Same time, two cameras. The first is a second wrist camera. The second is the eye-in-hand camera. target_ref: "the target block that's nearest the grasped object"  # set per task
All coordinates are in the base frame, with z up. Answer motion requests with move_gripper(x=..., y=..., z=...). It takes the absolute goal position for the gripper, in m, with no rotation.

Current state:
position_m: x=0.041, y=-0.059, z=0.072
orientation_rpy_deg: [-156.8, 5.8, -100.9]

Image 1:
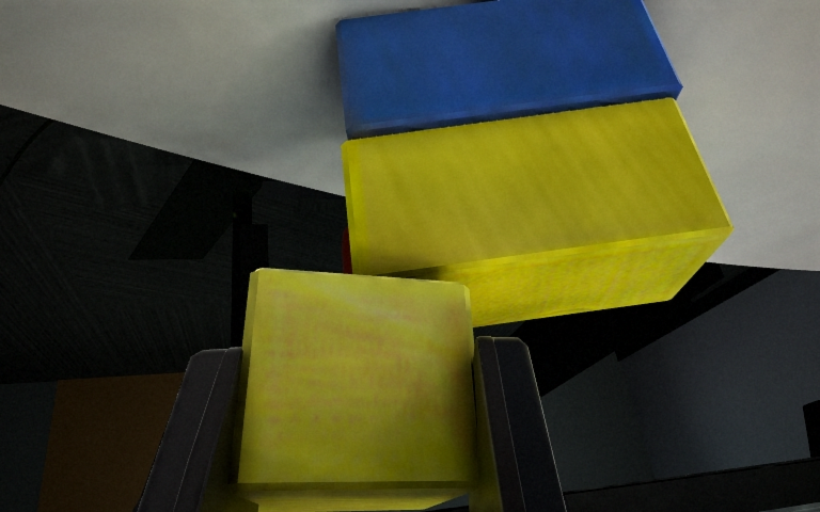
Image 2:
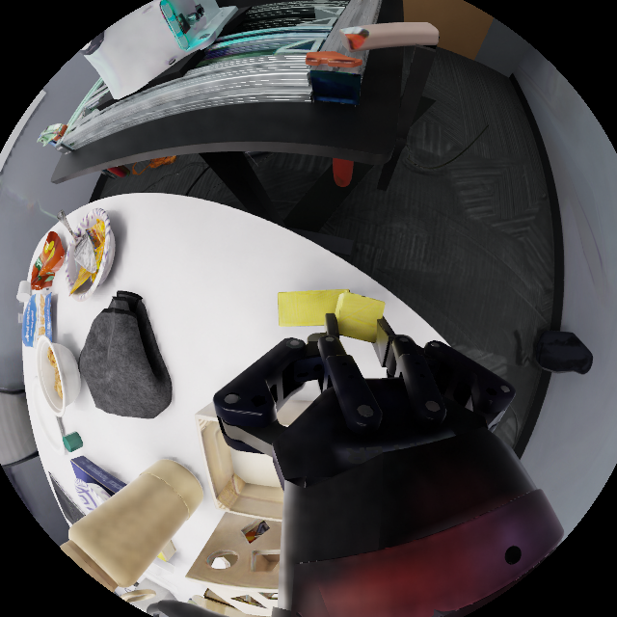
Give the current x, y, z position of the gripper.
x=0.041, y=-0.059, z=0.072
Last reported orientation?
[-156.8, 5.8, -100.9]
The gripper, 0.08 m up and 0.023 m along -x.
move_gripper(x=0.018, y=-0.059, z=0.152)
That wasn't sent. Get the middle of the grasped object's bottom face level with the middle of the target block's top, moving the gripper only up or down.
move_gripper(x=0.041, y=-0.059, z=0.069)
